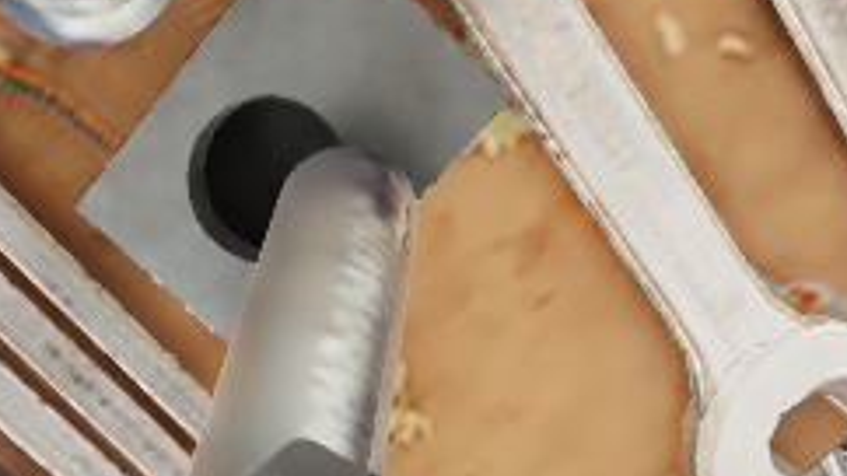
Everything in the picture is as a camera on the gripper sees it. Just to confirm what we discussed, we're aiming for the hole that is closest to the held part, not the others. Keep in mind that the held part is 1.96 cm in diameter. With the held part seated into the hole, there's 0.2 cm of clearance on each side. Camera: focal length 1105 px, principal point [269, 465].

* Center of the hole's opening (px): [267, 182]
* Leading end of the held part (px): [347, 214]
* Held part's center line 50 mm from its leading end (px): [299, 420]
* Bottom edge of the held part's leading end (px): [348, 277]
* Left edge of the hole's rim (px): [186, 180]
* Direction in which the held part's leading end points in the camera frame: [0.16, -0.61, 0.78]
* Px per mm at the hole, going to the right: 6.9
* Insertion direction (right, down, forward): [0.15, -0.33, 0.93]
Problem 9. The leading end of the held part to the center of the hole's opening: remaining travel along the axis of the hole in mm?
Can't tell exactly from nearly end-on: probably 0 to 12 mm. A side view would settle it.
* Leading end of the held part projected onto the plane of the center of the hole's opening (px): [349, 211]
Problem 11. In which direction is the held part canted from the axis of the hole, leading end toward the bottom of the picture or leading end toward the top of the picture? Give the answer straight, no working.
Up
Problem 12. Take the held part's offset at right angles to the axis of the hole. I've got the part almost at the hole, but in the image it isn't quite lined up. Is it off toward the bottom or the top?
bottom
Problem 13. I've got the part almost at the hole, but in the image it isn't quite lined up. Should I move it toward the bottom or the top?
top
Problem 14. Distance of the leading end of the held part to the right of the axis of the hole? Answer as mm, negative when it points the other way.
+11.9
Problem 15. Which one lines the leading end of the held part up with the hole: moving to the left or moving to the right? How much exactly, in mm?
Left, 11.9 mm
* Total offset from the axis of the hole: 12.6 mm
